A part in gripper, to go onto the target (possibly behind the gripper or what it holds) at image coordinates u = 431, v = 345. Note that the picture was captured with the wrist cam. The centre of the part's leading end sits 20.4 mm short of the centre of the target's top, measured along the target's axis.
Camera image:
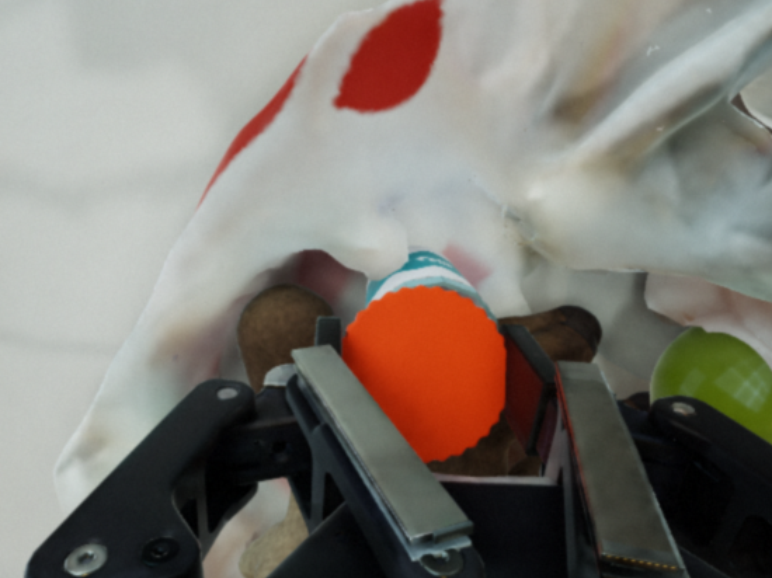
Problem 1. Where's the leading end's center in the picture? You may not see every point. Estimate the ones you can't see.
(419, 372)
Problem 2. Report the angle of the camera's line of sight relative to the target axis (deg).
29°
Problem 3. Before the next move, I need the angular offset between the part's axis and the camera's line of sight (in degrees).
10°
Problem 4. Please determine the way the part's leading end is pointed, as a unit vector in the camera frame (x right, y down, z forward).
[-0.03, 0.02, 1.00]
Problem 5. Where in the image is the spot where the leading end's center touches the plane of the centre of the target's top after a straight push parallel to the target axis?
(410, 342)
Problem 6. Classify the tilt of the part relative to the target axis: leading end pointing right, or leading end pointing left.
left
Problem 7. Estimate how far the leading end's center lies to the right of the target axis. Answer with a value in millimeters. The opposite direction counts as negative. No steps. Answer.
-6
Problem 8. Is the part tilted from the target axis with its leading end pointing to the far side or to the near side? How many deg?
far side, 26°
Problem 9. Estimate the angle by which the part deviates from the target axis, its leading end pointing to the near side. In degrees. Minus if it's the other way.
-26
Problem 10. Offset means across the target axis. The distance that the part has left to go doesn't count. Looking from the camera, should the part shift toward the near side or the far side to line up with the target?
Far side
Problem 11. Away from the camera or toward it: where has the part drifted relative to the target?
Toward it
